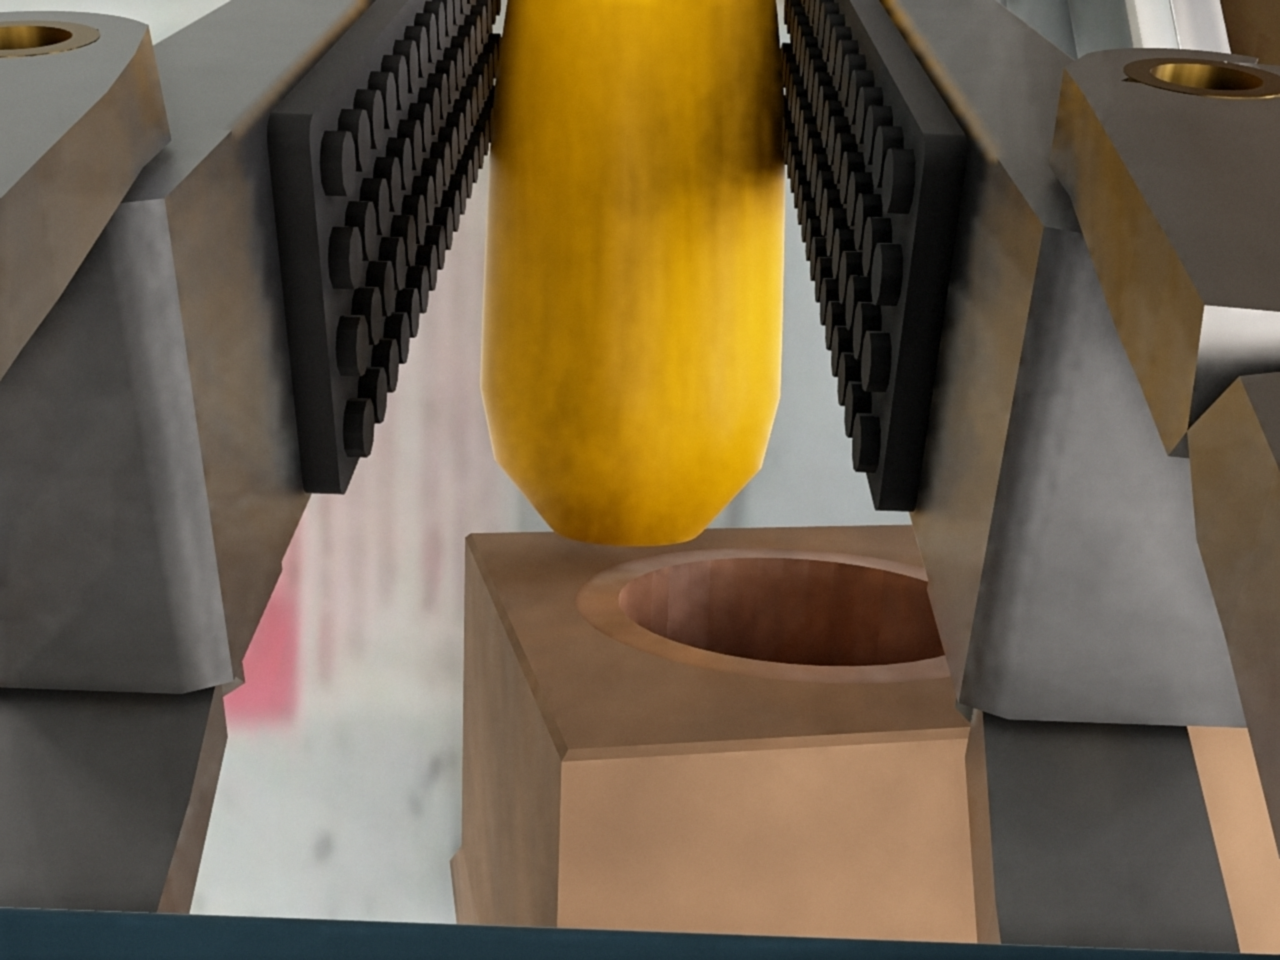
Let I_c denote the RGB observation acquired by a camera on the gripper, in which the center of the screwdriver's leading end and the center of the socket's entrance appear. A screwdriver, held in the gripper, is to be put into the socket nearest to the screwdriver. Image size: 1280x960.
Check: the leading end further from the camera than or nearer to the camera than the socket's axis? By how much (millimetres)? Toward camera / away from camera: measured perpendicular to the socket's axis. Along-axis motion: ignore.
7.8 mm further

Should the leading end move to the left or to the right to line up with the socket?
right

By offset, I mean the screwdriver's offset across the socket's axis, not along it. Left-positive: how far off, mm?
16.6 mm

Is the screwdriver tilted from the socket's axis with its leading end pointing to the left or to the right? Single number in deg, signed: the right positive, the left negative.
1

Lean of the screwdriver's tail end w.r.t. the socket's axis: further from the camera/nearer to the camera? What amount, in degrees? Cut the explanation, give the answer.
2° further

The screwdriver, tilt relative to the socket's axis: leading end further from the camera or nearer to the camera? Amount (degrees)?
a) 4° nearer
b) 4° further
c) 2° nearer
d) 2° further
c

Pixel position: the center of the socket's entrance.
(800, 605)

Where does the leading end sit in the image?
(626, 531)

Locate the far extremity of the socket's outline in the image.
(792, 558)

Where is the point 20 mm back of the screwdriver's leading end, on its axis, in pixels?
(630, 324)

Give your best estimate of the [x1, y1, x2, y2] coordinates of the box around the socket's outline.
[618, 557, 986, 666]

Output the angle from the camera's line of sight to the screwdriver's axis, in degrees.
78

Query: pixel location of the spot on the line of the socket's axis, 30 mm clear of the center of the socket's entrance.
(820, 275)

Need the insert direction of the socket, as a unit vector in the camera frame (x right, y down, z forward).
[-0.04, 0.98, 0.20]

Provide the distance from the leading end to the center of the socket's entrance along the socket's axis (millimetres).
4.2

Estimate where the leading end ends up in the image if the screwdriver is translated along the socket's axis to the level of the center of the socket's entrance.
(625, 572)

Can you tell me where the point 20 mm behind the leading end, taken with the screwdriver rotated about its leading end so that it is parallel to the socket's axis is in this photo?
(634, 325)

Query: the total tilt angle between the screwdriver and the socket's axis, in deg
2
